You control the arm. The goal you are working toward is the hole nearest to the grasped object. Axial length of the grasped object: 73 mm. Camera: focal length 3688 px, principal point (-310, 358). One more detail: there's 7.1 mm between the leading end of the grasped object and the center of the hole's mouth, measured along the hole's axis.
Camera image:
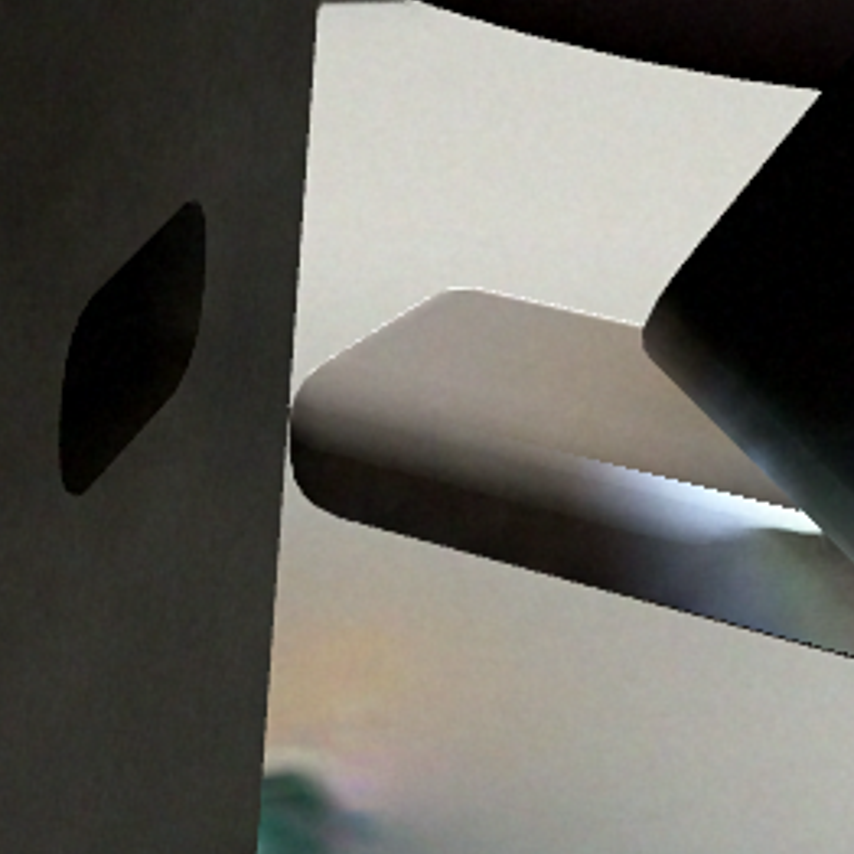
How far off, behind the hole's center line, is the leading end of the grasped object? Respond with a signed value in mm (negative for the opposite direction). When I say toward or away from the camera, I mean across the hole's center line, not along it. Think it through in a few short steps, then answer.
Leading end at (354, 387), hole at (135, 345)
Gap along the axis ≈ 7.1 mm
Pushed straight in, it lands at (211, 356)
Its miss has a component of 76.5 px away from the viewer
Scale that way ≈ 6.61 px/mm
Offset = 76.5 / 6.61 = 11.6 mm
So: 11.6

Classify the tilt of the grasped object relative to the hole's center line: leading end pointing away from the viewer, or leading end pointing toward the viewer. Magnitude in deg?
away, 14°

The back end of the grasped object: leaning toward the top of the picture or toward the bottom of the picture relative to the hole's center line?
down
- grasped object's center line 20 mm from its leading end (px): (750, 484)
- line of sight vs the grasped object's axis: 61°
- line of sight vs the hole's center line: 72°
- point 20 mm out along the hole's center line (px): (572, 440)
